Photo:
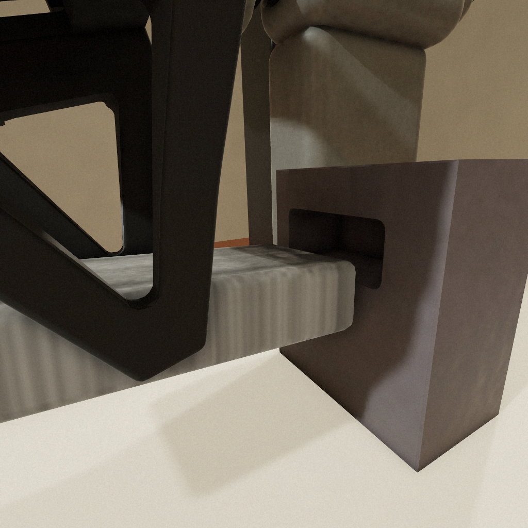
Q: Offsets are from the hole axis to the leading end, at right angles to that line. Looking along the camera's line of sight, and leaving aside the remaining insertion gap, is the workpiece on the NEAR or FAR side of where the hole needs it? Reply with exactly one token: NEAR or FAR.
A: FAR

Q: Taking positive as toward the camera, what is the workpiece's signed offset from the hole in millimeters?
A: -4 mm

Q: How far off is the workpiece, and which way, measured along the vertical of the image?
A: 11 mm toward the bottom

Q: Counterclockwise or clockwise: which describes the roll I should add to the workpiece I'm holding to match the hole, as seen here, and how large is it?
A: Clockwise, 3°.

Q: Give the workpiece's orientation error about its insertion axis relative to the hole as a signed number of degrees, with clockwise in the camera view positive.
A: -3°

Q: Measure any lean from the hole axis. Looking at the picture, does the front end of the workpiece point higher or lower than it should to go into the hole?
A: lower

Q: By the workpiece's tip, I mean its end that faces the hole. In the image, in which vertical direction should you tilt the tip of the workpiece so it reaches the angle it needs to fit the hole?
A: Up
